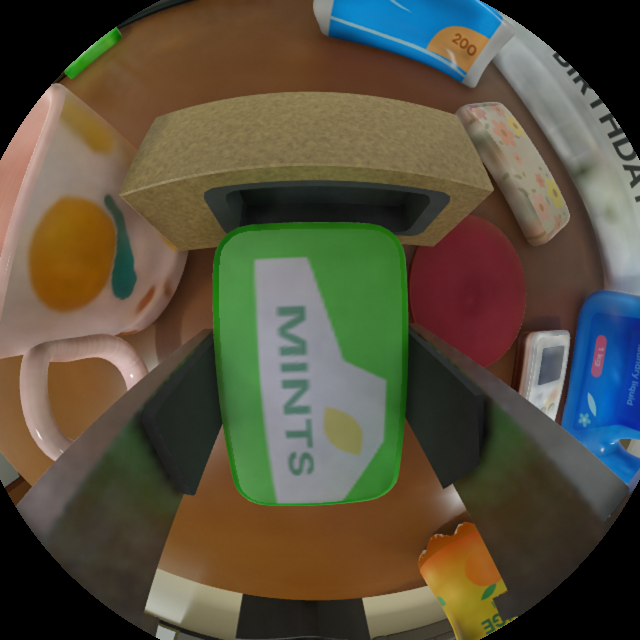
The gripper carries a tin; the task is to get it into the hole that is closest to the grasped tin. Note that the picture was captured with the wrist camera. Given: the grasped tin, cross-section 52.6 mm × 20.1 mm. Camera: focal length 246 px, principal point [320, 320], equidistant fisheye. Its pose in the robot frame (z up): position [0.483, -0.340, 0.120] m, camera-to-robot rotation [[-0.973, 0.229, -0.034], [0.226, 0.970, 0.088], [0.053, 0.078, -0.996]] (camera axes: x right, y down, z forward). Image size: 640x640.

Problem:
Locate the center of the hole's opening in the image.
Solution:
[329, 210]
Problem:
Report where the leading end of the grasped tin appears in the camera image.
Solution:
[309, 230]
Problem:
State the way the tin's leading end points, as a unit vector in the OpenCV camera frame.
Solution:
[-0.02, -1.00, -0.02]
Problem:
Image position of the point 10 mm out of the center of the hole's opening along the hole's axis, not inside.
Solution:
[331, 241]
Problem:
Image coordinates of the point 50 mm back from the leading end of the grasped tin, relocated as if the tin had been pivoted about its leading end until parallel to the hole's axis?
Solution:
[313, 407]
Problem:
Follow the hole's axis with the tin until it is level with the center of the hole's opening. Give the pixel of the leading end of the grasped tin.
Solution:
[308, 222]
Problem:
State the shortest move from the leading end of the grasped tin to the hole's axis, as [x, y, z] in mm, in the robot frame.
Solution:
[-5.8, -0.2, 6.1]
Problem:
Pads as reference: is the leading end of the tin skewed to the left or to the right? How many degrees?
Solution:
0 degrees
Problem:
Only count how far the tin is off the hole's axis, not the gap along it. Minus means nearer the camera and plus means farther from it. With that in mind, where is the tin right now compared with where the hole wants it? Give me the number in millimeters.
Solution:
+6 mm
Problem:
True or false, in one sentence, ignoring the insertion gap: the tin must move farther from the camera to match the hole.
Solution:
False, it must not move farther from the camera.
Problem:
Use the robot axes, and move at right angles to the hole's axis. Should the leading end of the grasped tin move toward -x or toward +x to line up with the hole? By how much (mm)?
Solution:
-x, 6 mm
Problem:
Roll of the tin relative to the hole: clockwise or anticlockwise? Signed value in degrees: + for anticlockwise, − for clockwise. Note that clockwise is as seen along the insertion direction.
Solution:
0
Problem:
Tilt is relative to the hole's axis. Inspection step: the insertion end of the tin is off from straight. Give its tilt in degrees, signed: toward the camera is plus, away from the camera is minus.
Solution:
10°
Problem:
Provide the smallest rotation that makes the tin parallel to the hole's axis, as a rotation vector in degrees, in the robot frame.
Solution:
[10, -2, 0]
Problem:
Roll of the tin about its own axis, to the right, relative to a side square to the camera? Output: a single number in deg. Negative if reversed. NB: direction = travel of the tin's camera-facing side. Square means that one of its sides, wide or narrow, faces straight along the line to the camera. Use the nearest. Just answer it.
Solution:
1
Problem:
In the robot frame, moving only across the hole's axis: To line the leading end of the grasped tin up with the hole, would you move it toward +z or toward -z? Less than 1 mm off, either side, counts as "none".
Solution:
+z
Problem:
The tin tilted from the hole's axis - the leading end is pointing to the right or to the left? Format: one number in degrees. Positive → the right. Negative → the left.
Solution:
1
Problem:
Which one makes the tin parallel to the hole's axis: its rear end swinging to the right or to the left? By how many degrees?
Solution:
right, 1 degree
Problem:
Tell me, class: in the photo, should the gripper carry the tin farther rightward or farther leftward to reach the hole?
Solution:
It should carry it farther rightward.
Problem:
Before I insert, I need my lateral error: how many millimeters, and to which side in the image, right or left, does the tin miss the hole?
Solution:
6 mm, left
